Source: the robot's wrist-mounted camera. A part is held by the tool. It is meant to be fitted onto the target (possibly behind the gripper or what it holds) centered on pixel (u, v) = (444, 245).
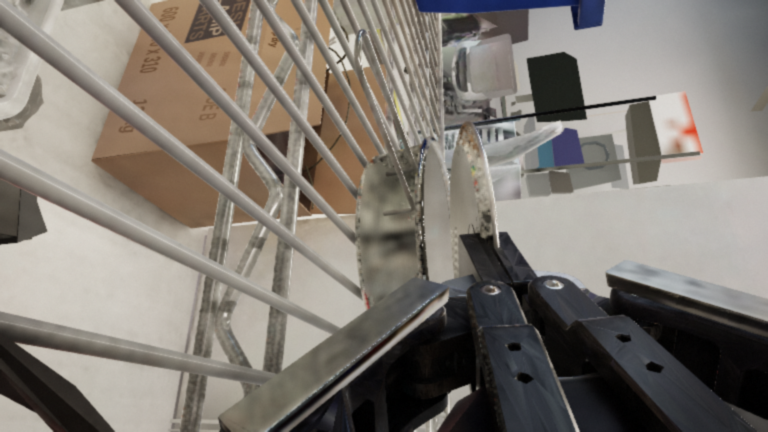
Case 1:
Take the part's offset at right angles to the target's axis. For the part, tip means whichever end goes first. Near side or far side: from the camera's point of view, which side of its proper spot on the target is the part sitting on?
Near side
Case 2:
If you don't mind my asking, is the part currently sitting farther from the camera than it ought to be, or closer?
closer
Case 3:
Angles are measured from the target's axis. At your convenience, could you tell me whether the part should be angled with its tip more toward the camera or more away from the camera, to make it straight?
Away
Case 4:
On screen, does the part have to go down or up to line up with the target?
Up
